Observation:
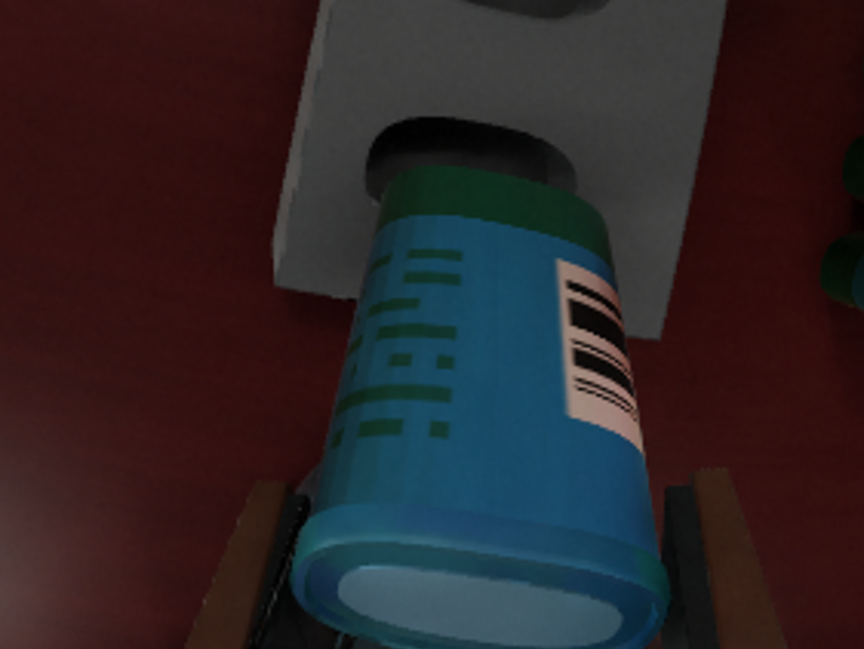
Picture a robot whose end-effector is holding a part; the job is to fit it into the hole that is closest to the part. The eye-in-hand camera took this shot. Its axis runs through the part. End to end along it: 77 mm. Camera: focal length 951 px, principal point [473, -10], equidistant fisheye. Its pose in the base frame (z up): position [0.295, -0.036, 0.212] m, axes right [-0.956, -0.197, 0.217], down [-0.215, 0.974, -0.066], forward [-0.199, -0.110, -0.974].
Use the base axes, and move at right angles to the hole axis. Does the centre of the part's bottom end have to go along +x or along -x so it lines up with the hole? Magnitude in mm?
1 mm +x
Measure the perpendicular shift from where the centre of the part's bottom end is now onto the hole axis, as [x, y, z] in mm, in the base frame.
[1.4, -5.8, 0.0]
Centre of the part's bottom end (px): [493, 227]
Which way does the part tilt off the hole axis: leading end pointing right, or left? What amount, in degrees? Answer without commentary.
14° right
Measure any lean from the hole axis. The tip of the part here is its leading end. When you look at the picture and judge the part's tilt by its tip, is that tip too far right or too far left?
The tip is too far right.
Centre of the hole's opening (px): [473, 181]
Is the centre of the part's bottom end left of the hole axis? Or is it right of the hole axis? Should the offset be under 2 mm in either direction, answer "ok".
ok
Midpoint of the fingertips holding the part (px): [495, 557]
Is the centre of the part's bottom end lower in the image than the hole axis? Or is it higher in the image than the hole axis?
Lower
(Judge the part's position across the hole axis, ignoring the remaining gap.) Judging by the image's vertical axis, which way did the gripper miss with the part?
Down
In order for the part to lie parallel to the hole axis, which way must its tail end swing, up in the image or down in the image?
Up
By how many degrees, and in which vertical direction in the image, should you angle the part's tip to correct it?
22° down
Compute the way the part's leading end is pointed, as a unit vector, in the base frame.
[-0.15, -0.42, -0.90]
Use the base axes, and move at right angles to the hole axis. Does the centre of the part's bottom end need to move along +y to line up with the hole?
No
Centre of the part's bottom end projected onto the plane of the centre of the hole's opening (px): [474, 213]
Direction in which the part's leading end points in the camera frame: [0.03, -0.31, 0.95]
